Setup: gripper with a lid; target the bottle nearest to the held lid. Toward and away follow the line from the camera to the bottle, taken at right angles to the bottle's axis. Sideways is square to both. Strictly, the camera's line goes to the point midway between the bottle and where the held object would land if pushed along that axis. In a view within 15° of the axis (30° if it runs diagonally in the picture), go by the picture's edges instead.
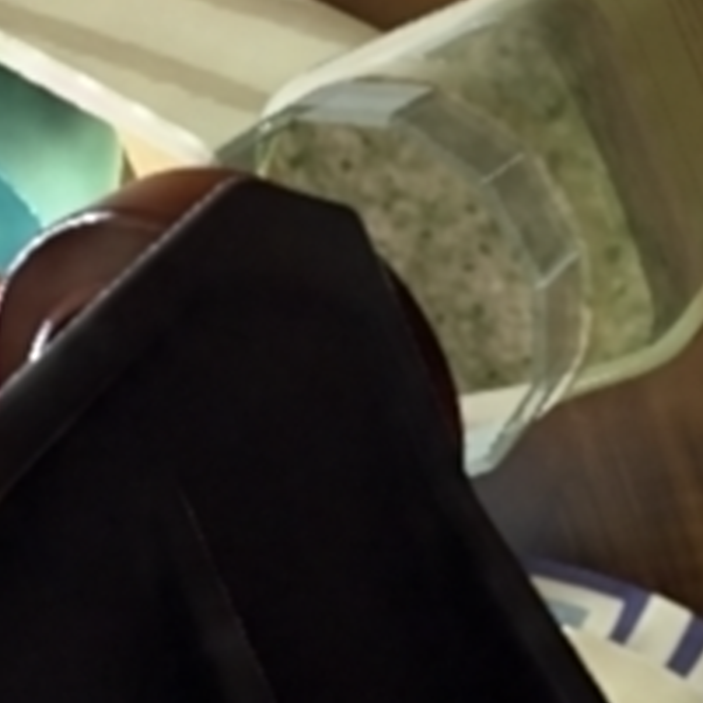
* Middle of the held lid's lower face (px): (246, 395)
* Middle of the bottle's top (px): (353, 307)
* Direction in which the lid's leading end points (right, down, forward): [0.58, -0.45, 0.68]
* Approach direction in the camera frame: [0.57, -0.44, 0.69]
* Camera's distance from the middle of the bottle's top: 12.0 cm
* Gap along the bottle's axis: 8.0 mm
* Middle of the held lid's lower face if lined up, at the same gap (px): (309, 341)
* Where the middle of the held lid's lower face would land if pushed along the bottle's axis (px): (292, 360)
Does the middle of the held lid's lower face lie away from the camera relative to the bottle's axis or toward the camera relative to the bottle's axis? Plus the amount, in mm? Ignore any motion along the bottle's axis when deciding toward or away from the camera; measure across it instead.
9.9 mm away
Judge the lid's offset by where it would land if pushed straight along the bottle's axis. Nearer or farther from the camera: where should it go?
nearer
